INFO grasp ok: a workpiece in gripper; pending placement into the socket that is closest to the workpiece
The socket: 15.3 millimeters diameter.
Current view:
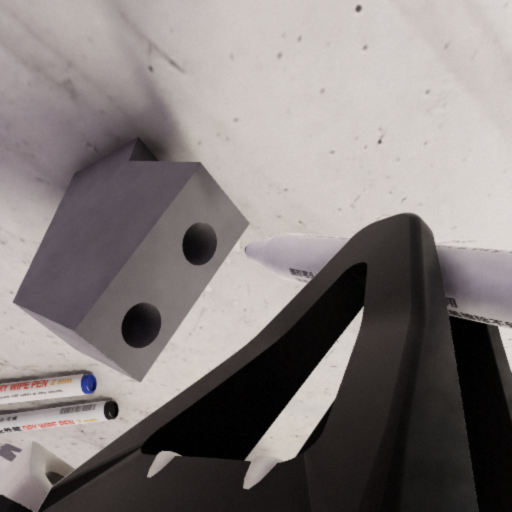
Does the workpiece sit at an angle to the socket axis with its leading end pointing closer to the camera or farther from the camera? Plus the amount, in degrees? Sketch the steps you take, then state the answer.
Leading end at [246, 249]
50 mm back along its center line: [338, 263]
If it were straight, that would be at [378, 273]
The difference has a component of 33.7 px closer to the camera
At about 2.4 px/mm, that's 33.7 / 2.4 = 14.0 mm
Its rear end leans asin(14.0 / 50) = 16° that way, so its leading end points farther from the camera
So: 16° farther
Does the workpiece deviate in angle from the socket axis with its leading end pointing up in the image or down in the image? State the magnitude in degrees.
1° down
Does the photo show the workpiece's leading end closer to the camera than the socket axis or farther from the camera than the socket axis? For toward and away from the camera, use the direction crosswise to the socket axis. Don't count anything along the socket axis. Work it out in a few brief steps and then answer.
Leading end at [246, 249], socket at [200, 243]
Gap along the axis ≈ 26.7 mm
Pushed straight in, it lands at [194, 240]
Its miss has a component of 5.5 px closer to the camera
Scale that way ≈ 2.25 px/mm
Offset = 5.5 / 2.25 = 2.4 mm
So: closer
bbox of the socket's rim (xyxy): [182, 222, 216, 265]
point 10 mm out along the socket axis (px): [218, 247]
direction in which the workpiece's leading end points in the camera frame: [-0.46, -0.08, 0.88]
